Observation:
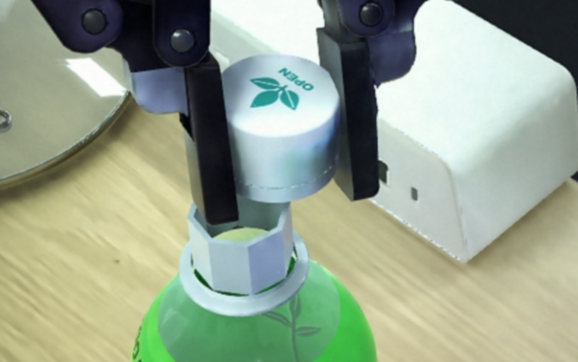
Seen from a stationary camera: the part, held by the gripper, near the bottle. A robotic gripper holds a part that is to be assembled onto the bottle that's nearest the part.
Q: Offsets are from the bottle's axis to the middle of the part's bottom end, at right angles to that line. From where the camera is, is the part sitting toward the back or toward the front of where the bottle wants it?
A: back
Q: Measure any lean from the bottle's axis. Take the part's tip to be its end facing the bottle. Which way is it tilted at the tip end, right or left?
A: left
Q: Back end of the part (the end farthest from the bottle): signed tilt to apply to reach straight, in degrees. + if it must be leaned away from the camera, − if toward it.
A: -2°
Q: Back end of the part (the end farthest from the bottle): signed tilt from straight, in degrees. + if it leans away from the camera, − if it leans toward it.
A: 2°
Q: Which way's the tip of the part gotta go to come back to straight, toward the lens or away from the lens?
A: Away
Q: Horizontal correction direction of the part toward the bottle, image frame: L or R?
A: L
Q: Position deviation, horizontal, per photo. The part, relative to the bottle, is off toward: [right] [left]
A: Right
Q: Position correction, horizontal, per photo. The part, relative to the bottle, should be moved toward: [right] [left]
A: Left
